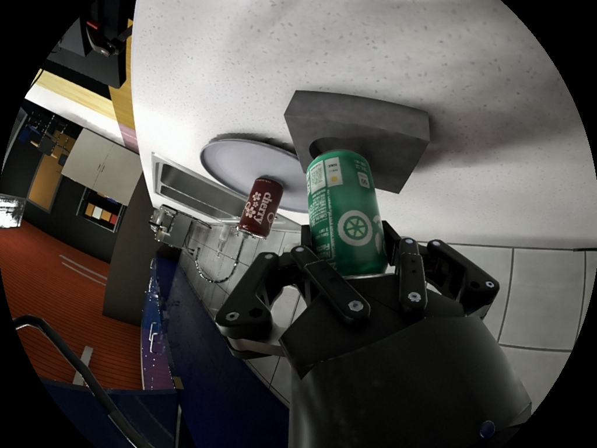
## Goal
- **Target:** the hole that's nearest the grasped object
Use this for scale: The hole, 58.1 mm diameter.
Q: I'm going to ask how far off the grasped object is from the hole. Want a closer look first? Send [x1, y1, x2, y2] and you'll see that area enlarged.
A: [230, 100, 460, 330]
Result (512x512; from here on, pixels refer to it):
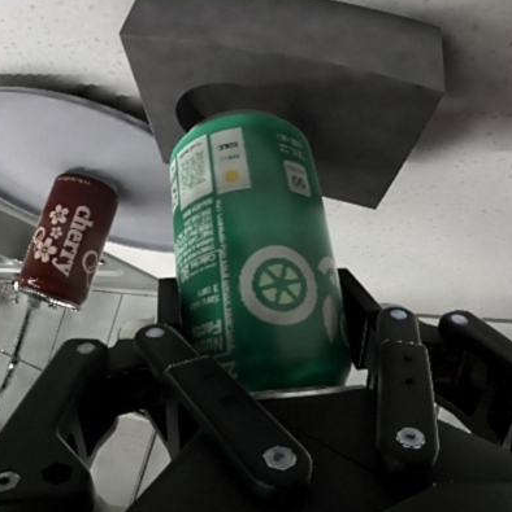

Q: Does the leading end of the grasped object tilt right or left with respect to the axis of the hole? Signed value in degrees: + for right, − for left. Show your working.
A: Leading end at [238, 145]
50 mm back along its center line: [253, 255]
If it were straight, that would be at [208, 256]
The difference has a component of 42.8 px right
At about 2.7 px/mm, that's 42.8 / 2.7 = 15.9 mm
Its back end leans asin(15.9 / 50) = 19° that way, so its leading end points left
=> -19

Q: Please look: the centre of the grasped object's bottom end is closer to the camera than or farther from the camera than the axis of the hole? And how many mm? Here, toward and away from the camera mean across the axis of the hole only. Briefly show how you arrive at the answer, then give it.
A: Leading end at [238, 145], hole at [241, 127]
Gap along the axis ≈ 9.5 mm
Pushed straight in, it lands at [243, 127]
Its miss has a component of 0.3 px closer to the camera
Scale that way ≈ 1.26 px/mm
Offset = 0.3 / 1.26 = 0.2 mm
=> Closer, 0.2 mm

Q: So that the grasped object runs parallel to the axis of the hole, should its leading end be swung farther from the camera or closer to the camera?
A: Closer
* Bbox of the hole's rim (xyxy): [175, 82, 309, 162]
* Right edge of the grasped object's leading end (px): [292, 147]
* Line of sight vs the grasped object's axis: 53 deg
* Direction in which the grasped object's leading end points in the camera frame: [-0.03, -0.93, 0.37]
